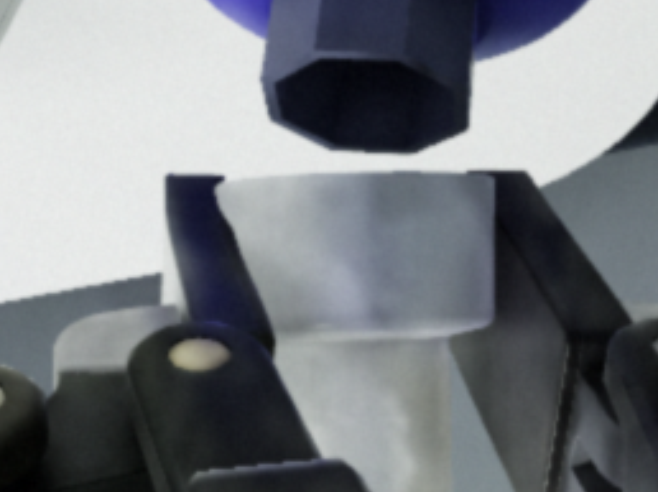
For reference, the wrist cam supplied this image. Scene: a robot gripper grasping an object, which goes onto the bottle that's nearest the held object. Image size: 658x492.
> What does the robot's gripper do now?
Tilt the object's back end 8 degrees to the left and 23 degrees nearer to the camera, pivoting on its leading end. Then guide it straight on.
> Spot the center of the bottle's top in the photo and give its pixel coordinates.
x=365, y=105
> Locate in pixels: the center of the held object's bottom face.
x=353, y=181
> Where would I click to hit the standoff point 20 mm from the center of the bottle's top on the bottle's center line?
x=344, y=276
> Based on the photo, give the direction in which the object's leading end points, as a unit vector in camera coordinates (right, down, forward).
[-0.02, -1.00, 0.05]
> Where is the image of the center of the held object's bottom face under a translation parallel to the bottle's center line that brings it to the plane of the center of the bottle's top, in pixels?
x=362, y=102
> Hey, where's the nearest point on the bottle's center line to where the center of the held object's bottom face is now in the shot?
x=355, y=183
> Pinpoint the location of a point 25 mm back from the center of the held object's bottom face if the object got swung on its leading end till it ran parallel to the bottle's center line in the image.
x=325, y=409
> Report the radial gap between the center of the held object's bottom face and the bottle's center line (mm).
0.6 mm
